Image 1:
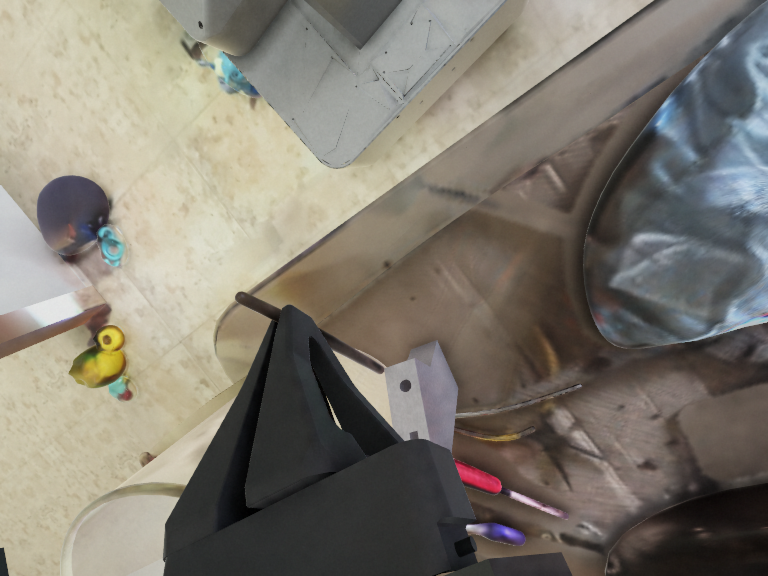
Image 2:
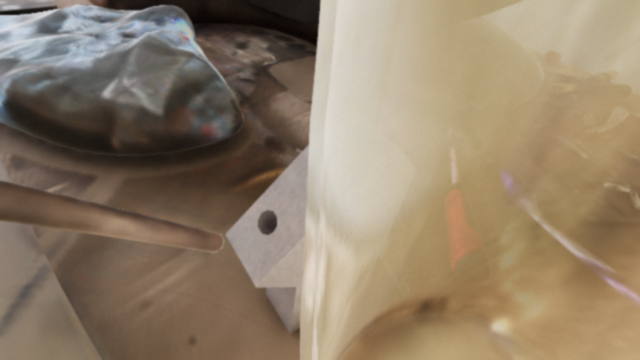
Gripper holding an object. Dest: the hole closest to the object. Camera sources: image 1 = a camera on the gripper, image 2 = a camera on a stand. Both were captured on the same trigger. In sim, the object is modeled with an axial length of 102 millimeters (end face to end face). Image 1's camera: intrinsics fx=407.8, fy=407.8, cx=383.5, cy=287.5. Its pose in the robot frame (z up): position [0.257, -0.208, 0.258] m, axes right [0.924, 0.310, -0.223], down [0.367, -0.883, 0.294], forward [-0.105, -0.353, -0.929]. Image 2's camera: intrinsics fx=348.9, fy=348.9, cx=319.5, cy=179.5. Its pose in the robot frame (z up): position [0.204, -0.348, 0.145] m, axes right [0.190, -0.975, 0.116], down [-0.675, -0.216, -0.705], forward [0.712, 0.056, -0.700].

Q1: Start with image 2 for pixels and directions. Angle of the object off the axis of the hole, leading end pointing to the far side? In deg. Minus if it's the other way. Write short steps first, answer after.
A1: If it were straight, the object would be seen about 44° from end-on
It's seen about 46° from end-on
Its tail end leans 46 - 44 = 2° to the far side, so its leading end points to the near side
Answer: -2
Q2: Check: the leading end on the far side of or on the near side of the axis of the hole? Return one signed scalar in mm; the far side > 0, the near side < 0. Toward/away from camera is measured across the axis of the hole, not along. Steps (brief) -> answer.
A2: Image 2: leading end at [221, 243], hole at [267, 222]
Image 1: leading end at [382, 370], hole at [405, 385]
Let g be the gap along the axis, d the offset away from image 2's camera, and s the offset downward in image 2
s ≈ 7.6 mm
In image 2 it looks 9.6 mm out along the axis: 0.61 g + 0.79 d - 0.05 s = 9.6
In image 1 it looks -2.1 mm across the axis (down is positive): -0.97 d - 0.25 s = -2.1
Solving: g = 16.1 mm, d = 0.2 mm
Answer: +0.2
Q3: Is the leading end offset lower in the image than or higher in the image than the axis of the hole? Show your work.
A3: Leading end at [221, 243], hole at [267, 222]
Gap along the axis ≈ 16.1 mm
Pushed straight in, it lands at [261, 248]
Its miss has a component of 27.1 px toward the bottom of the picture
Scale that way ≈ 3.57 px/mm
Offset = 27.1 / 3.57 = 7.6 mm
Answer: lower
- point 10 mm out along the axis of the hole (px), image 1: [396, 381]
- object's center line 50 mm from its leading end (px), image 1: [327, 342]
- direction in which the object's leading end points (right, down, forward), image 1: [0.47, 0.41, 0.78]
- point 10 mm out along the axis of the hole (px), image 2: [244, 216]
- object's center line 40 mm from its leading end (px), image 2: [26, 211]
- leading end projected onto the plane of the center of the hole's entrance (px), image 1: [396, 377]
